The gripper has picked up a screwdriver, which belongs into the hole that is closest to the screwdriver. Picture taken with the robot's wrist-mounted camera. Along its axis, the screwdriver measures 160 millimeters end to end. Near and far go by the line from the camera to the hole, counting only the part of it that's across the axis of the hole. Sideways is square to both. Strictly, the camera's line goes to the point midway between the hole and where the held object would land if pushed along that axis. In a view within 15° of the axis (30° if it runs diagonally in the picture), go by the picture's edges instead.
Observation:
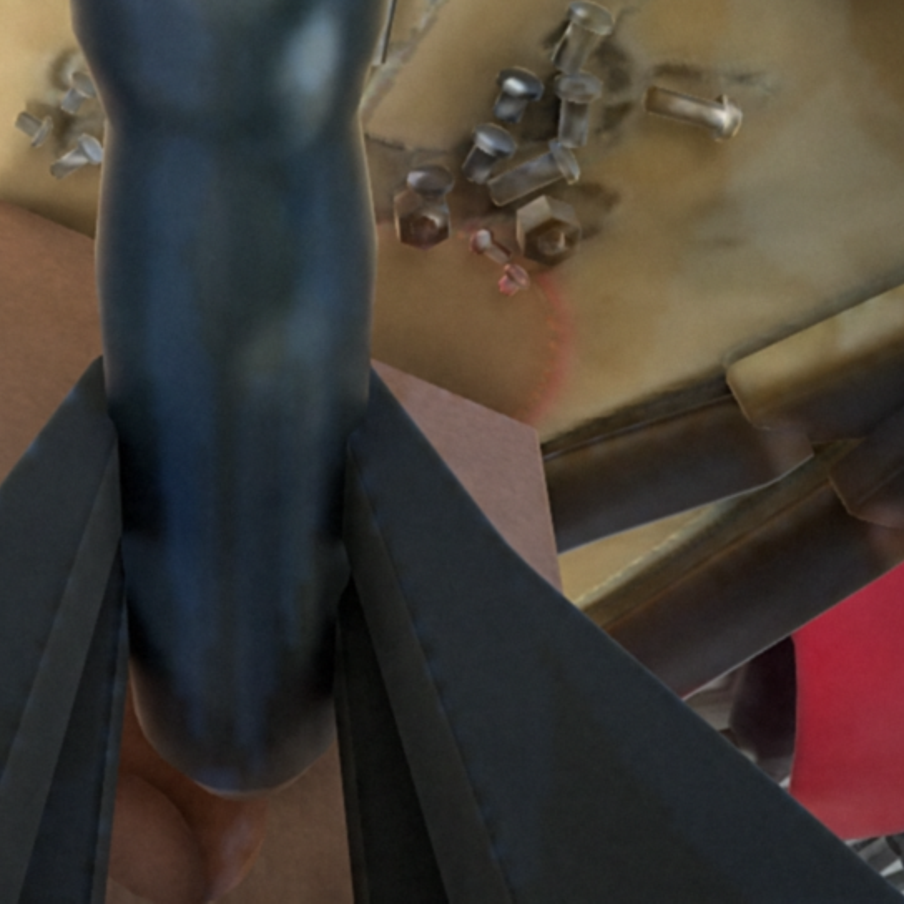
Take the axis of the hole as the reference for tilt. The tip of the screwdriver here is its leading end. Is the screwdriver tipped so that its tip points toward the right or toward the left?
Its tip points toward the right.
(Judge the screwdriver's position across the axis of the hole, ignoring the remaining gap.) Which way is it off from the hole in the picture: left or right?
Right
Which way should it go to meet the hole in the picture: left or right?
Left
